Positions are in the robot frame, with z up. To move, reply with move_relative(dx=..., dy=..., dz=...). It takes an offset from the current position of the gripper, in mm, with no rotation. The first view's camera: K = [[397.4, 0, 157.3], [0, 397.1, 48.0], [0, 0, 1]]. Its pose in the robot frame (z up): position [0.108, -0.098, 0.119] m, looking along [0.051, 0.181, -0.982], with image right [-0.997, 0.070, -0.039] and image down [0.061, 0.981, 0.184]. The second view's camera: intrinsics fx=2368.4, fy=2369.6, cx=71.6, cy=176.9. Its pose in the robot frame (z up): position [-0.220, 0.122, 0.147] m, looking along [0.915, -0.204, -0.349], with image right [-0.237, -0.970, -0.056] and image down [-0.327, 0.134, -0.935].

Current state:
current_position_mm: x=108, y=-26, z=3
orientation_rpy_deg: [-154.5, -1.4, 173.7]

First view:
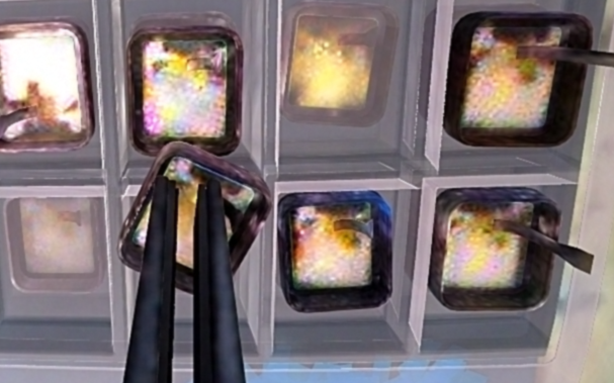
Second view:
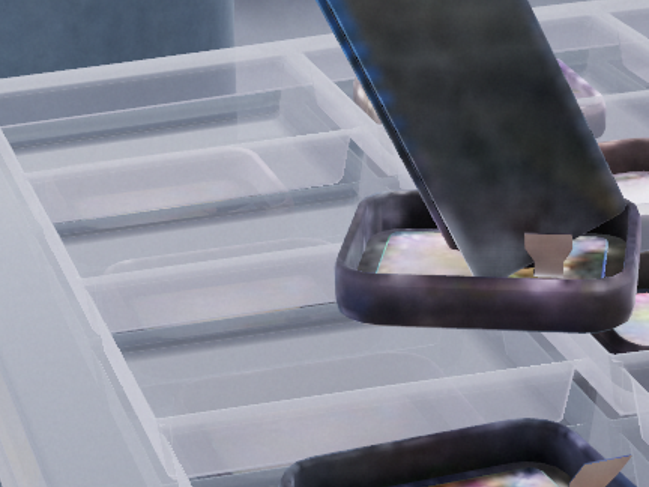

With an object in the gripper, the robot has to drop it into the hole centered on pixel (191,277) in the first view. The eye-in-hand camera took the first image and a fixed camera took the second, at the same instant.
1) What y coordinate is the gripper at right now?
-26
